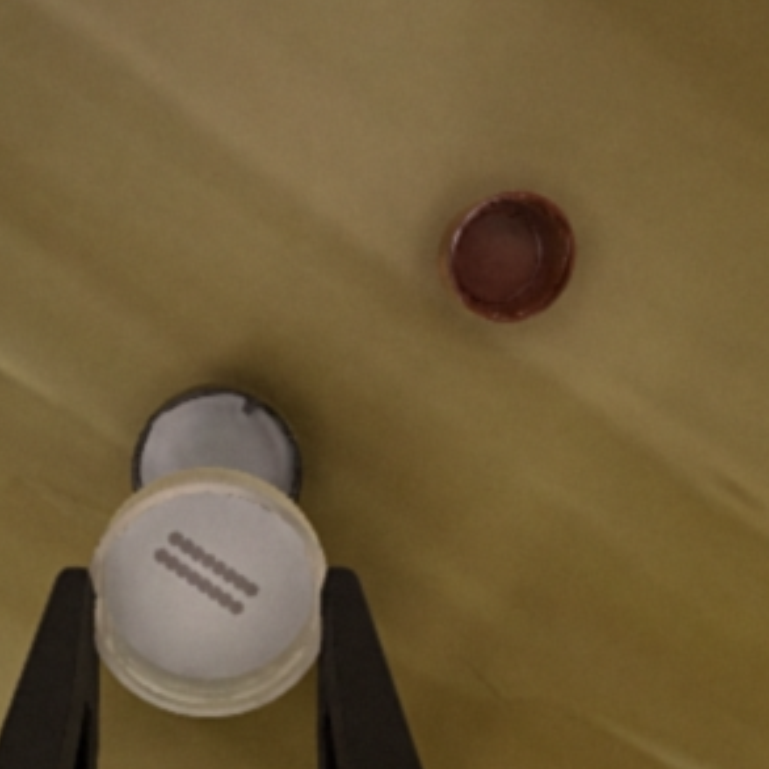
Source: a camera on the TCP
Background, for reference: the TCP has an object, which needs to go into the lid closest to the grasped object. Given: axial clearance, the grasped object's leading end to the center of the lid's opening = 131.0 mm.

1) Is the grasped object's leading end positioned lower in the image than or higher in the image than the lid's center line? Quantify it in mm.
Higher, 13.3 mm
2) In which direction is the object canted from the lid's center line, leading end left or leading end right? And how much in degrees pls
0°
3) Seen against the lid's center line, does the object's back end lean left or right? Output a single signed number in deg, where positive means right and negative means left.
0
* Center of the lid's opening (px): (216, 474)
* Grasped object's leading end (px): (209, 577)
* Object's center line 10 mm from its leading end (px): (207, 601)
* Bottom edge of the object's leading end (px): (209, 683)
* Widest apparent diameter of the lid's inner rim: 163 px
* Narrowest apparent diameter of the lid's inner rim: 159 px
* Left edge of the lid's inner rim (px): (135, 474)
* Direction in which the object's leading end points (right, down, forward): [0.03, -0.30, 0.95]
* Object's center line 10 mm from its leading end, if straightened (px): (207, 601)
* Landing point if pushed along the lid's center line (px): (222, 422)
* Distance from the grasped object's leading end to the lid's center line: 13.4 mm
